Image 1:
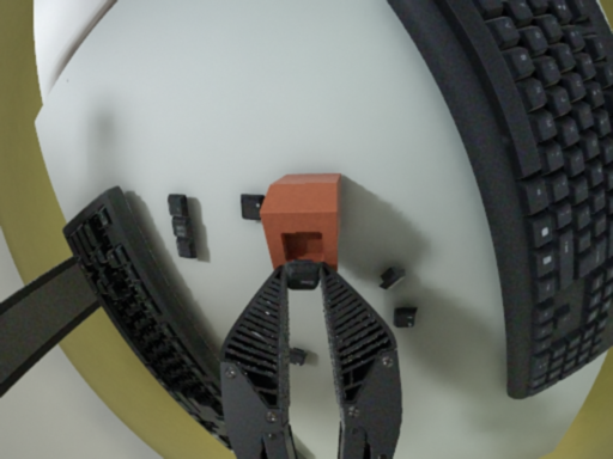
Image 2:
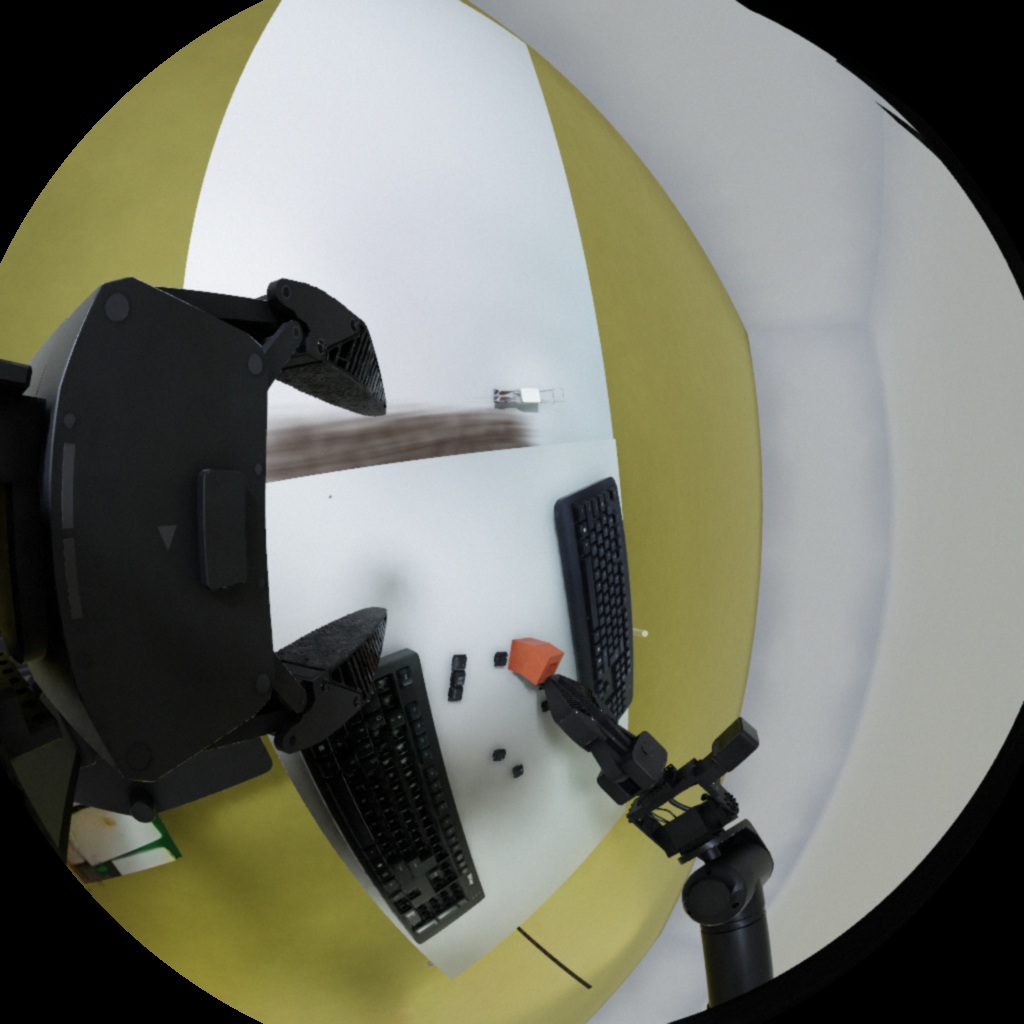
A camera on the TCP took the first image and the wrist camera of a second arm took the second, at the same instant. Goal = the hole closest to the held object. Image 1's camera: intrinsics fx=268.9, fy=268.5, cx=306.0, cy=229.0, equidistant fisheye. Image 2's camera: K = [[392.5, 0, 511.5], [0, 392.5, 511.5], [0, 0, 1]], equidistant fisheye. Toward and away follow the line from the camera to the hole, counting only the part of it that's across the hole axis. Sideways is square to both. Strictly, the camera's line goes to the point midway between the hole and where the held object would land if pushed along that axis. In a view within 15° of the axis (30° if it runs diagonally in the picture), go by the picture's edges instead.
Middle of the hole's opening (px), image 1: (302, 247)
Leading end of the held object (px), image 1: (302, 266)
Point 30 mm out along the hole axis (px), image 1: (295, 296)
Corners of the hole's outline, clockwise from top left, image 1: (280, 232), (322, 232), (323, 261), (285, 261)
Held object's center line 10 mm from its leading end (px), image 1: (303, 281)
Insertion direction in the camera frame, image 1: [0.09, -0.64, 0.76]
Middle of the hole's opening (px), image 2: (550, 670)
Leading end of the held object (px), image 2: (548, 678)
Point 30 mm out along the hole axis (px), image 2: (569, 683)
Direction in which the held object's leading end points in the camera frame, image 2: [-0.79, -0.37, 0.50]
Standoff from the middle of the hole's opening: 3.1 mm
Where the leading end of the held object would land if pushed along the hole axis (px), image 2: (546, 677)
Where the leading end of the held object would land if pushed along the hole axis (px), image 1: (303, 261)
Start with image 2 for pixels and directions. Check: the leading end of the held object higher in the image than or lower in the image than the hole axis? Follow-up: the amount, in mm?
Lower, 9.6 mm
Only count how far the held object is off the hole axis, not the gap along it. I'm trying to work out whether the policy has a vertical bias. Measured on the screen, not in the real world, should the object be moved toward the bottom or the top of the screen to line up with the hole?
Top
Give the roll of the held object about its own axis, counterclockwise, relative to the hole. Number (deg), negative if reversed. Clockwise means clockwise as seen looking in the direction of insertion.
-10
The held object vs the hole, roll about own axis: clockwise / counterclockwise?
Clockwise
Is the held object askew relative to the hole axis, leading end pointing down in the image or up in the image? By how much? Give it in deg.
Down, 3°
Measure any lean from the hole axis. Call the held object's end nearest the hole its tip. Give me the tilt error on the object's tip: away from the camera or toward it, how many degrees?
Toward the camera, 8°
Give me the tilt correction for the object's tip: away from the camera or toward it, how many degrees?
Away from the camera, 8°
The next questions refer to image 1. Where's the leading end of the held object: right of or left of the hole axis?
Right
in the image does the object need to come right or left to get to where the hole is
left
